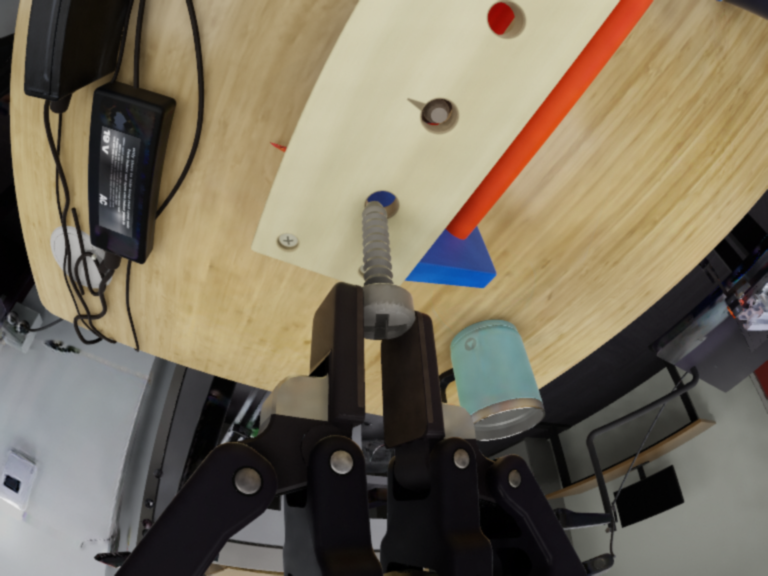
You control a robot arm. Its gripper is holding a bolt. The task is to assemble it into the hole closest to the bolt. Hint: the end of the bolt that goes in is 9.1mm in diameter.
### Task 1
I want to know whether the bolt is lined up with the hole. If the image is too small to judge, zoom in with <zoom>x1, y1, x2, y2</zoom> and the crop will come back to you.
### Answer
<zoom>310, 150, 440, 280</zoom>
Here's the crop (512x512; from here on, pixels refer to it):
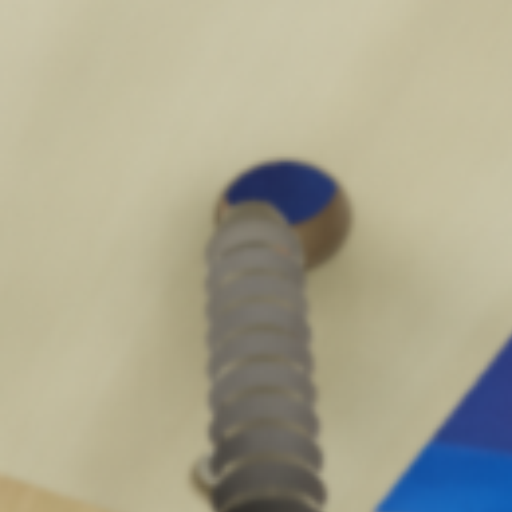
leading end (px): [251, 222]
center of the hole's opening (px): [283, 219]
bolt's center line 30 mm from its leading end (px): [267, 476]
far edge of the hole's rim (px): [286, 271]
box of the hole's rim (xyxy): [220, 165, 346, 271]
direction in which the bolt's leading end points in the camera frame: [-0.06, -0.82, 0.57]
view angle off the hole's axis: 32°
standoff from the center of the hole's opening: 2.8 mm
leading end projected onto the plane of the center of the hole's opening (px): [250, 207]

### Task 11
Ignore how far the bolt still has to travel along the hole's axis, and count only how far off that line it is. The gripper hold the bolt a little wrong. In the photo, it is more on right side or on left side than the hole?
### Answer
Left side

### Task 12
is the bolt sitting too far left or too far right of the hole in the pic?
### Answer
too far left

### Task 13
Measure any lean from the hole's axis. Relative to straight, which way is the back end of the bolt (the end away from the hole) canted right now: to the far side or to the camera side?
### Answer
Far side

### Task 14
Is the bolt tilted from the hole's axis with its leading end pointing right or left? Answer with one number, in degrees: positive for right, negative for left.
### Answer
0
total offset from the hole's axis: 3.4 mm
